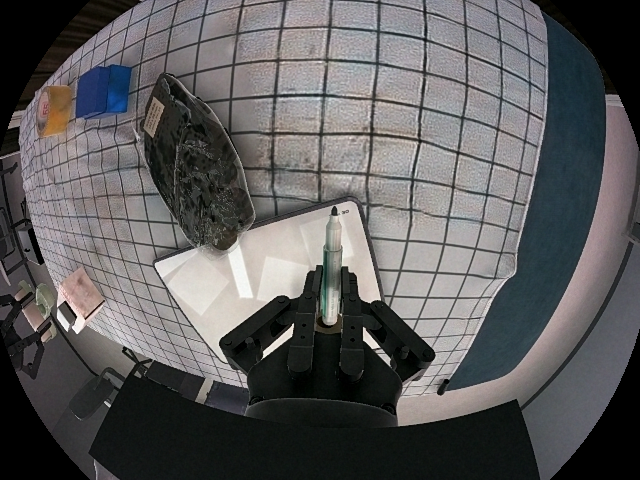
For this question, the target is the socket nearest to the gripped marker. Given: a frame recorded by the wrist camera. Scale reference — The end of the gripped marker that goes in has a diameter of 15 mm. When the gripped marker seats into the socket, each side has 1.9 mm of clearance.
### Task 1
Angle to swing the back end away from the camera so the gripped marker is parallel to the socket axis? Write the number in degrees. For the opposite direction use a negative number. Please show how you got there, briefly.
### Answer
If it were straight, the gripped marker would be seen about 46° from end-on
It's seen about 39° from end-on
Its back end leans 46 - 39 = 7° toward the camera, so its leading end points away from the camera
So: 7

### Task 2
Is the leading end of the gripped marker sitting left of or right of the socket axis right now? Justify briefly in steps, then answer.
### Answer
Leading end at (329,320), socket at (325,321)
Gap along the axis ≈ 1.2 mm
Pushed straight in, it lands at (329,321)
Its miss has a component of 3.5 px right
Scale that way ≈ 0.98 px/mm
Offset = 3.5 / 0.98 = 3.6 mm
So: Right

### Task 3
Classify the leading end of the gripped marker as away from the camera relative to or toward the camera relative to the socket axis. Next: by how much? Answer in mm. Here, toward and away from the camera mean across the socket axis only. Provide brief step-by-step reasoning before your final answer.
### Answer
Leading end at (329,320), socket at (325,321)
Gap along the axis ≈ 1.2 mm
Pushed straight in, it lands at (329,321)
Its miss has a component of 1.4 px away from the camera
Scale that way ≈ 0.67 px/mm
Offset = 1.4 / 0.67 = 2.1 mm
So: Away, 2.1 mm

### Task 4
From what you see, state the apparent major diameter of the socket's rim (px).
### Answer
18 px

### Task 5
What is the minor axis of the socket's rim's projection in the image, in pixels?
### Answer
13 px

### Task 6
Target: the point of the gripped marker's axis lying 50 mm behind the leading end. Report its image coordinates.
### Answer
(331,284)

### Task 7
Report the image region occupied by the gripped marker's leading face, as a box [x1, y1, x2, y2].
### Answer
[322, 314, 336, 325]

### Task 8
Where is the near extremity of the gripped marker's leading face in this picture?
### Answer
(328,325)

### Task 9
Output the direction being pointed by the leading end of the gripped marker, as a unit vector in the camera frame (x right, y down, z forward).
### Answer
[0.00, 0.86, 0.51]

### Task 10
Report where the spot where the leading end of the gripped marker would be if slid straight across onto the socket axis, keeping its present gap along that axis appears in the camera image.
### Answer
(325,321)

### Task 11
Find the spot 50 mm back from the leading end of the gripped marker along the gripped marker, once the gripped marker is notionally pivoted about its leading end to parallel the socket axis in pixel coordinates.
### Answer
(336,281)
